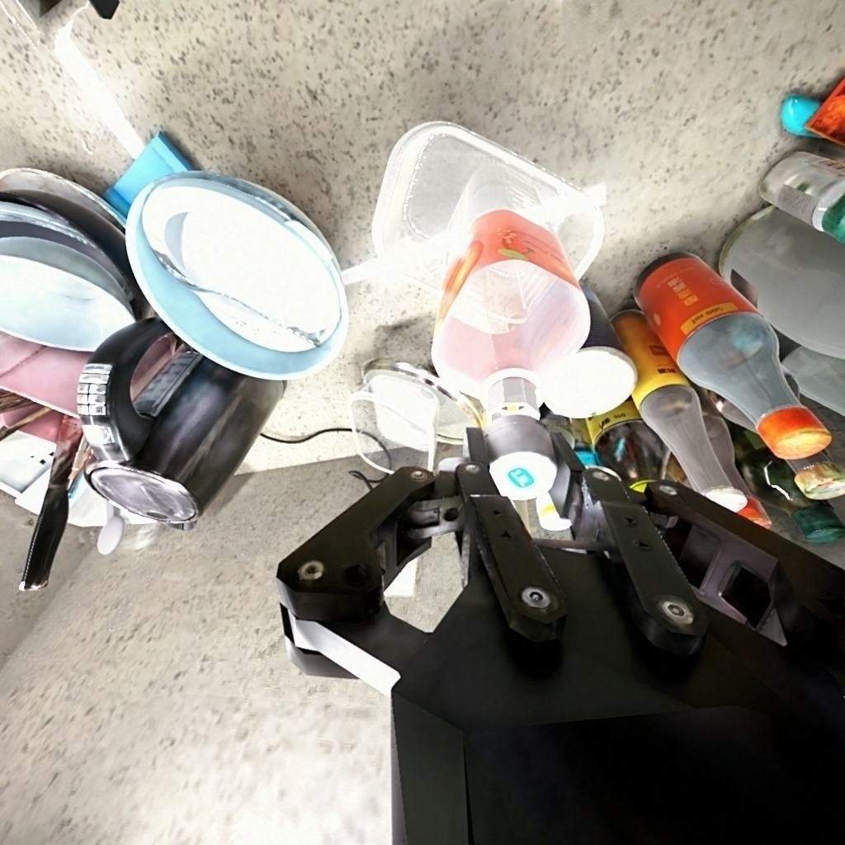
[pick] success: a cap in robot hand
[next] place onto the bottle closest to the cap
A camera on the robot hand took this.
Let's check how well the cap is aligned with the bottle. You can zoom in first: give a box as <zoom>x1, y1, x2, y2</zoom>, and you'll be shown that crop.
<zoom>420, 370, 580, 530</zoom>
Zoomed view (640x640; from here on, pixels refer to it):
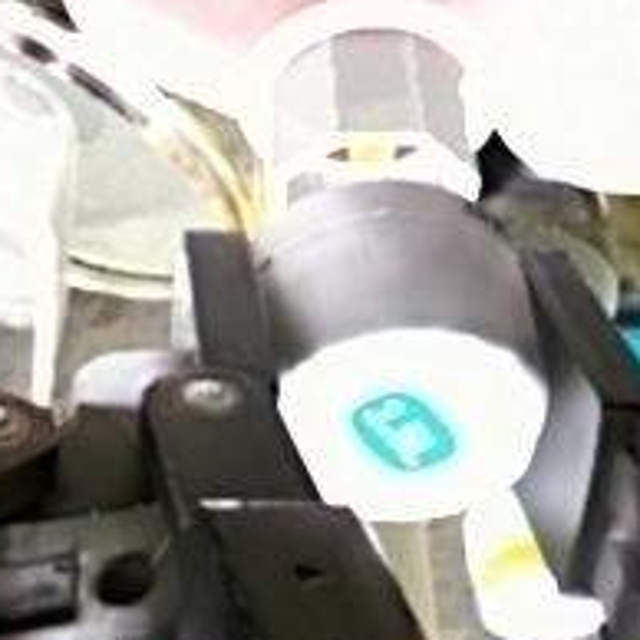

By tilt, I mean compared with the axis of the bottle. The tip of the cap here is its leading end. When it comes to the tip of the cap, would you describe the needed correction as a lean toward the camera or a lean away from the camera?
Toward

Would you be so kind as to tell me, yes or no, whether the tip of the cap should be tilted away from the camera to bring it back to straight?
No

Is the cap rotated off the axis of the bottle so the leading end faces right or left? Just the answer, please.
left
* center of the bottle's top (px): [370, 206]
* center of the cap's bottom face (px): [376, 283]
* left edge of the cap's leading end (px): [236, 300]
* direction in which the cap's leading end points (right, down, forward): [0.07, -0.65, 0.76]
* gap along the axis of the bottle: 14 mm
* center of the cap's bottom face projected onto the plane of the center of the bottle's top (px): [367, 196]
